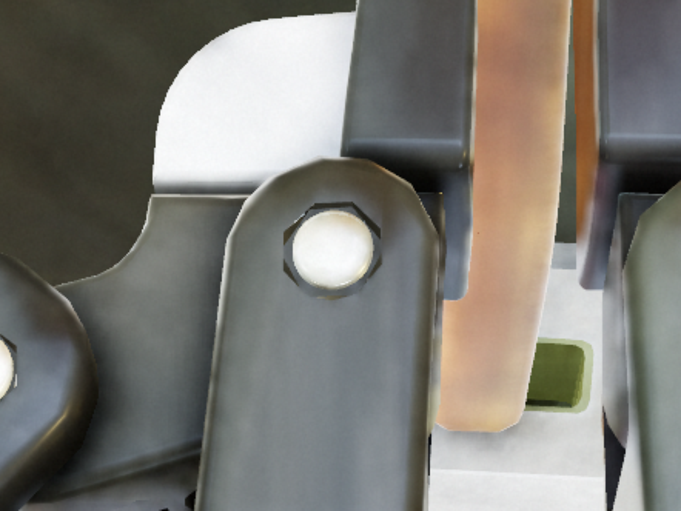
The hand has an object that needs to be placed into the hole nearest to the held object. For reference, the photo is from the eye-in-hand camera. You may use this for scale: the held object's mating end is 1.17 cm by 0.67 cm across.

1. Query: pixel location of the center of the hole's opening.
(531, 373)
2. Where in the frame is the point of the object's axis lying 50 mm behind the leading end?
(492, 221)
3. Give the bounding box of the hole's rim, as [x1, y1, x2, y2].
[478, 340, 584, 407]
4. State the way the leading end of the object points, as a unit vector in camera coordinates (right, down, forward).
[-0.04, 0.63, 0.78]
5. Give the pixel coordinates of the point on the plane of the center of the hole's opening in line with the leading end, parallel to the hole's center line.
(475, 412)
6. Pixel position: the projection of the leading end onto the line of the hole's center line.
(532, 370)
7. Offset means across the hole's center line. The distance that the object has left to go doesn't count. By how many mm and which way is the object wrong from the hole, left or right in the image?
6.2 mm left
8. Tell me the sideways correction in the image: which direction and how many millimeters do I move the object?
Right, 6.2 mm
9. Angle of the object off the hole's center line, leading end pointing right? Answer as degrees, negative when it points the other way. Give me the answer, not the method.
0
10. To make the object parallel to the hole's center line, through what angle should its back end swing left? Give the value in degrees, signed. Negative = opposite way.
0
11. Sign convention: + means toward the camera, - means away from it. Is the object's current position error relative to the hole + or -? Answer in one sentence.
The error is +.
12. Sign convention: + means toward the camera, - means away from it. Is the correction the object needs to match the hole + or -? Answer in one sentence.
The correction is -.
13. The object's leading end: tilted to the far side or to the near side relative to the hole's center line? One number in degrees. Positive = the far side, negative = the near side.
-1
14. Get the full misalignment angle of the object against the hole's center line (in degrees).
1°
